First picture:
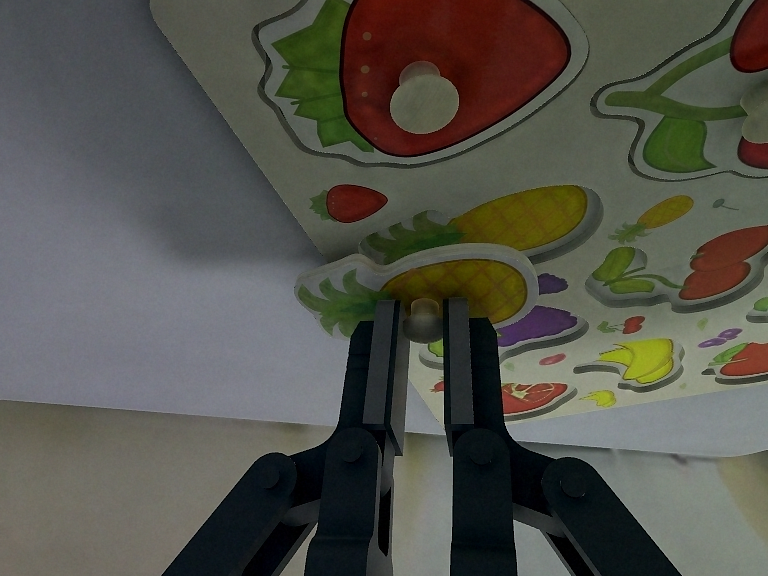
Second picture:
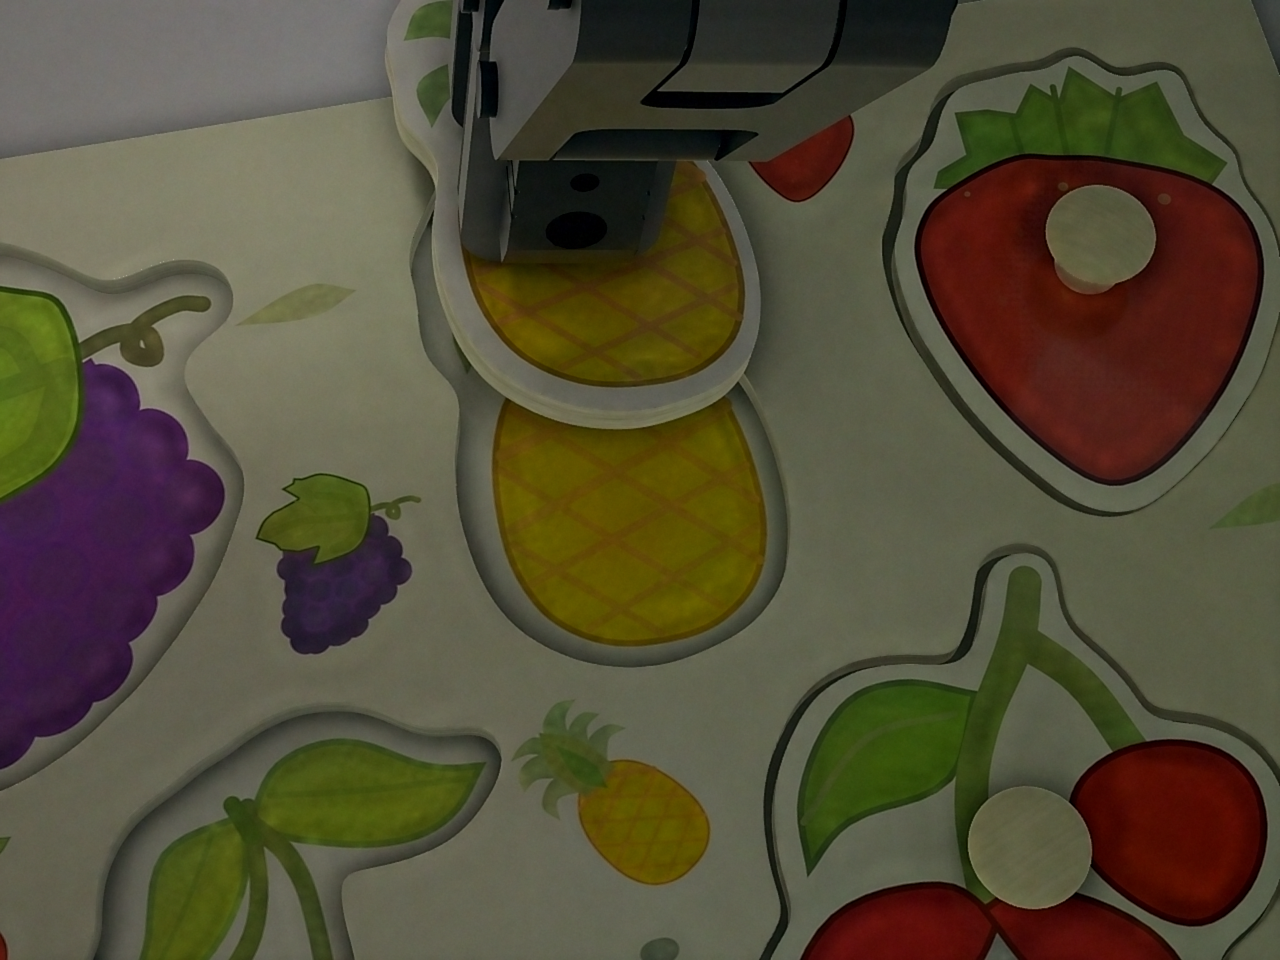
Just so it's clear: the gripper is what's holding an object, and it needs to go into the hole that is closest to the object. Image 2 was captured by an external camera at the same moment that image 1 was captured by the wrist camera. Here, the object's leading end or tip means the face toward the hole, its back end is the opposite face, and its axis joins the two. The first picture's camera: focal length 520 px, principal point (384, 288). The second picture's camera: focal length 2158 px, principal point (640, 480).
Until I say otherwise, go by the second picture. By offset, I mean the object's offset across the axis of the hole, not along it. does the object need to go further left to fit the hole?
no
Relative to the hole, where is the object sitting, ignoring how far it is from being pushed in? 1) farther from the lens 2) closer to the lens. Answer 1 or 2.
1
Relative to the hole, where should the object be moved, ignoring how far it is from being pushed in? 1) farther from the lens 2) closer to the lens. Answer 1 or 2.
2
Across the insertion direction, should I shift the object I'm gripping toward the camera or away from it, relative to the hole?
I should shift it toward the camera.
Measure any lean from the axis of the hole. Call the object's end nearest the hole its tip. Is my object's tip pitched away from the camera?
No.
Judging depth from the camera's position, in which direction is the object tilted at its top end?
Away from the camera's position
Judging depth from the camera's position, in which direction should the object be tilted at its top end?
Toward the camera's position
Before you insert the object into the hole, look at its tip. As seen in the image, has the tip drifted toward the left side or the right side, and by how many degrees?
The left side, 7 degrees
